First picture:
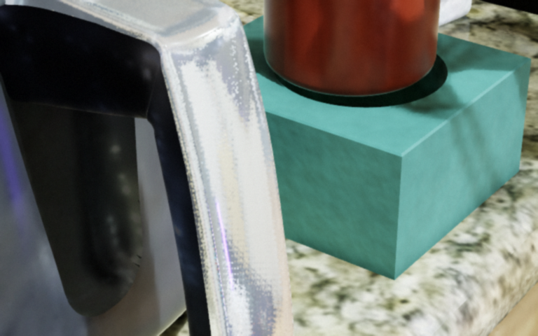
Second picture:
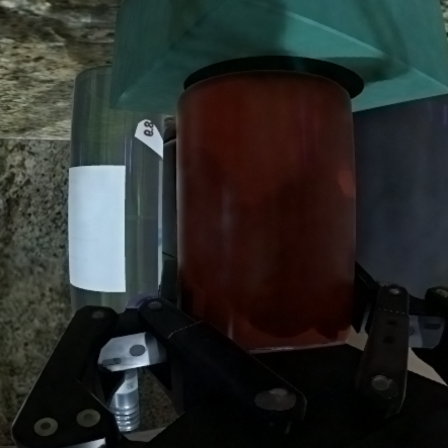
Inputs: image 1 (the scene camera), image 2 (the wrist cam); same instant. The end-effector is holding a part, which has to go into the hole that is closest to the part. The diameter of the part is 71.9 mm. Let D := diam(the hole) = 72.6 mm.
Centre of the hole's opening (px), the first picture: [360, 67]
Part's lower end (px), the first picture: [349, 60]
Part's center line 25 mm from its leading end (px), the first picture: [351, 5]
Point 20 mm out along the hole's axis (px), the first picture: [362, 23]
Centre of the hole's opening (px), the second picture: [274, 89]
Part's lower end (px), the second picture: [263, 95]
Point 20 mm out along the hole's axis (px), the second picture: [274, 137]
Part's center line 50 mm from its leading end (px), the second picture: [266, 216]
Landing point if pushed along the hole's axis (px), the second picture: [263, 92]
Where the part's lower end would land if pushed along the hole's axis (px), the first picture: [349, 63]
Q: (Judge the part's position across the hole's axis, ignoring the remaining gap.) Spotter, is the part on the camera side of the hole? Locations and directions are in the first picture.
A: No
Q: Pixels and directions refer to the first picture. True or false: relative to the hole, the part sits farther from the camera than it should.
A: True
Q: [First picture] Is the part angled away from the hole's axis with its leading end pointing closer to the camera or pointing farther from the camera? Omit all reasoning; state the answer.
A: Farther
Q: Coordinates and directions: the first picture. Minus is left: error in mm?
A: -5 mm
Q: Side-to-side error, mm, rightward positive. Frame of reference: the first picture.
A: -5 mm
